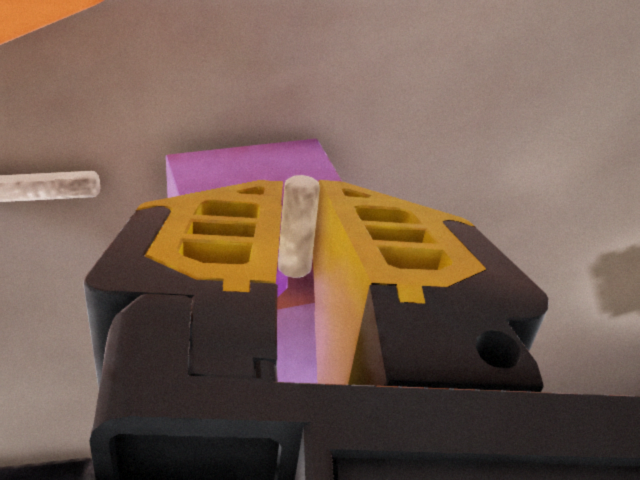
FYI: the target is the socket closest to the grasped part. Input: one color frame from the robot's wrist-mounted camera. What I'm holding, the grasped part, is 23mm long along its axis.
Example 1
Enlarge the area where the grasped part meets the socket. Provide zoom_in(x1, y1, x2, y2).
zoom_in(170, 150, 400, 380)
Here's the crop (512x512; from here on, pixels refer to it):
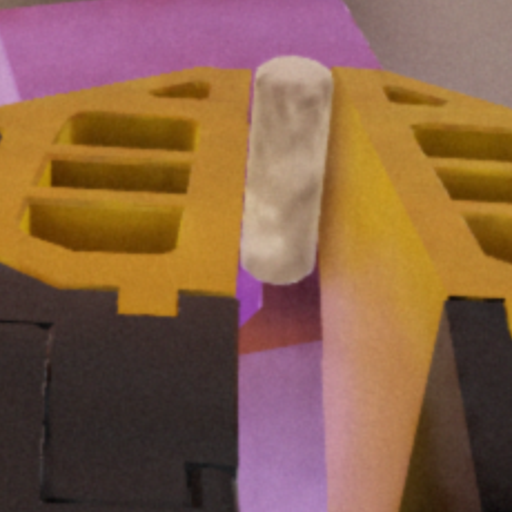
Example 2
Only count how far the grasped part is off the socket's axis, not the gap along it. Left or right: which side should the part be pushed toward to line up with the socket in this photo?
left
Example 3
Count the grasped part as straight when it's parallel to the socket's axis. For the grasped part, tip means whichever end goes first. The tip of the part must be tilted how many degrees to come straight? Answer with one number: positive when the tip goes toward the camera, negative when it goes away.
-12°
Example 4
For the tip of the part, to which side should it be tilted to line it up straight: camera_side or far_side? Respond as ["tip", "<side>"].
["tip", "far_side"]
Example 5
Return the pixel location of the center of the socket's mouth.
(204, 290)
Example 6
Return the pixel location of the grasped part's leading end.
(276, 269)
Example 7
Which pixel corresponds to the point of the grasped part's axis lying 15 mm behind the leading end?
(288, 141)
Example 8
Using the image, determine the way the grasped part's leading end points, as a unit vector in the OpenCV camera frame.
[-0.10, 0.87, 0.49]
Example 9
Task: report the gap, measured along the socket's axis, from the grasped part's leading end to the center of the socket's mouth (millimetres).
4.4
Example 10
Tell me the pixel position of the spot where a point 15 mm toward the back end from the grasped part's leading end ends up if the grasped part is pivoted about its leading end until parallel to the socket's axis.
(288, 158)
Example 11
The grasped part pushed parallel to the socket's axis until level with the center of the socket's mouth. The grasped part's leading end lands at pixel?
(273, 299)
